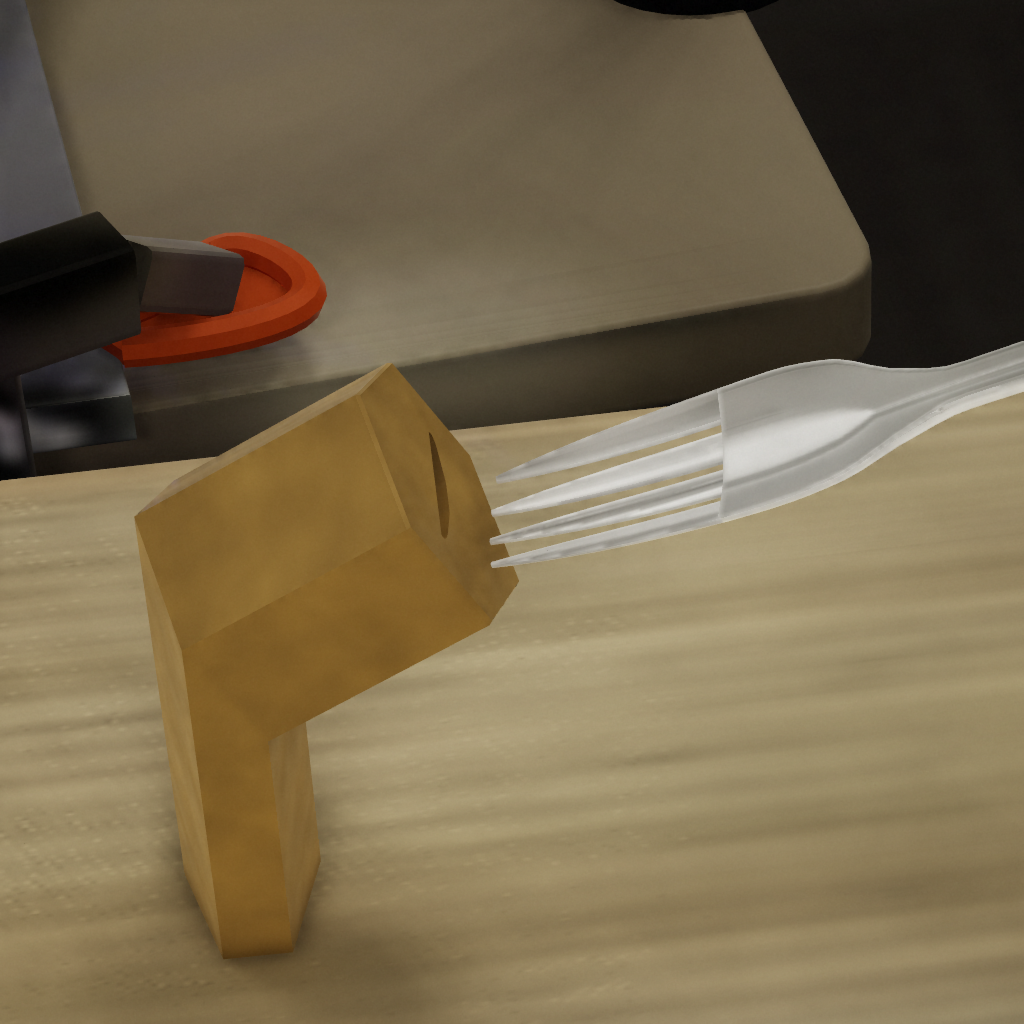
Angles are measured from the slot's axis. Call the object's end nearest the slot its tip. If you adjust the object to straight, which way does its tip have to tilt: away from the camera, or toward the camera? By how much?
Toward the camera, 4 degrees
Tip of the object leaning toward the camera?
No
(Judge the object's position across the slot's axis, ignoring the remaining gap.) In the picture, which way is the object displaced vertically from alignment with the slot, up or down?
Down
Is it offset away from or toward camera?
Toward
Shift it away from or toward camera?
Away
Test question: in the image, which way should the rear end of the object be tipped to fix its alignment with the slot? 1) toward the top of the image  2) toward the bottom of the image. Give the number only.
1
